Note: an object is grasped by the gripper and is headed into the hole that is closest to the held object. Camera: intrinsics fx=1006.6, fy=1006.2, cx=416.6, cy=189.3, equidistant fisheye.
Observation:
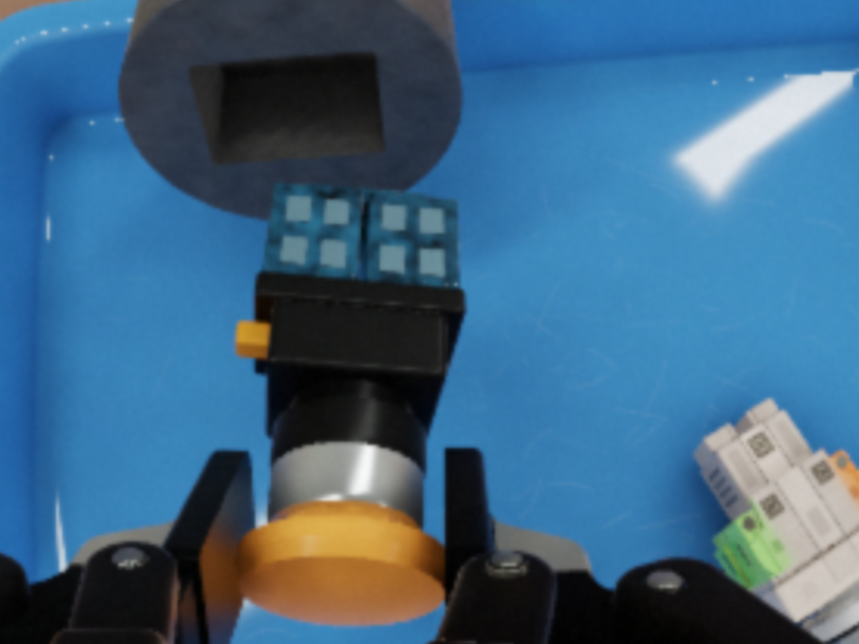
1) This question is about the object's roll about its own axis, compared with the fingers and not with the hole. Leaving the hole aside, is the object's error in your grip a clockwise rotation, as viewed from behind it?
Yes
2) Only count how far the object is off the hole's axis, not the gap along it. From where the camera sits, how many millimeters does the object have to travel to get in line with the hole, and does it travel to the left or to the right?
15.3 mm, to the left
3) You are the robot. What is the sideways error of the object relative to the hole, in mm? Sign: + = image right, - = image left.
+15.3 mm
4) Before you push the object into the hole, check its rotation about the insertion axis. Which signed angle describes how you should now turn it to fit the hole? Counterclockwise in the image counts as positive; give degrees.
+10°
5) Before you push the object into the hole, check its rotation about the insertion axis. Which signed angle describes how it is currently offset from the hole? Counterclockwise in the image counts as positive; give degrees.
-10°
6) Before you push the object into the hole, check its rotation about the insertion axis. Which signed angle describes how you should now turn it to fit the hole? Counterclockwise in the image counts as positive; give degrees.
+10°
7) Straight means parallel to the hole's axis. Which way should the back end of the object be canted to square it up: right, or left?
It should be canted right.
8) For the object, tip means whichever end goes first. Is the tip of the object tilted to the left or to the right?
The tip is tilted to the right.
